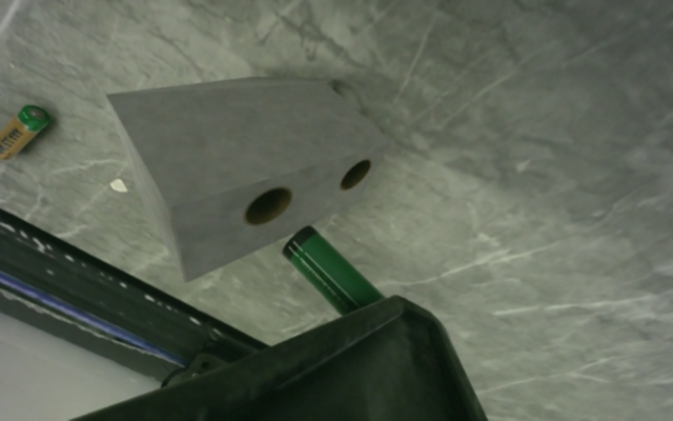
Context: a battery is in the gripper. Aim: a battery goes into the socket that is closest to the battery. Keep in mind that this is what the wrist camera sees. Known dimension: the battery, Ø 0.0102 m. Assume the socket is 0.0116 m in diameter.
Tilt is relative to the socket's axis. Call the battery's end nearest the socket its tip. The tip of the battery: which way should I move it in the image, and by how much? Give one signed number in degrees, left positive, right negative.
-8°

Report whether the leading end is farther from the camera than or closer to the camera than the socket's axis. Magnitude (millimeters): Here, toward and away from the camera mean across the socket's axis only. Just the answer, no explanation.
7.2 mm farther

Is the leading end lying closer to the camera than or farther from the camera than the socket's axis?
farther

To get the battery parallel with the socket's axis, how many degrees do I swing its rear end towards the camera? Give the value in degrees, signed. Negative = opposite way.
6

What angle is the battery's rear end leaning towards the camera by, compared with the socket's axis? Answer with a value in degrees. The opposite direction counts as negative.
-6
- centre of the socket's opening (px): [269, 207]
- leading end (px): [295, 238]
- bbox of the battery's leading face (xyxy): [279, 223, 310, 253]
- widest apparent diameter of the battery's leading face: 42 px
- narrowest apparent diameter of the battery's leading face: 11 px
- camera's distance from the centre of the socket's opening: 6.4 cm
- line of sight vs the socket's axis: 60 degrees
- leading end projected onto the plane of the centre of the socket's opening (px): [279, 217]
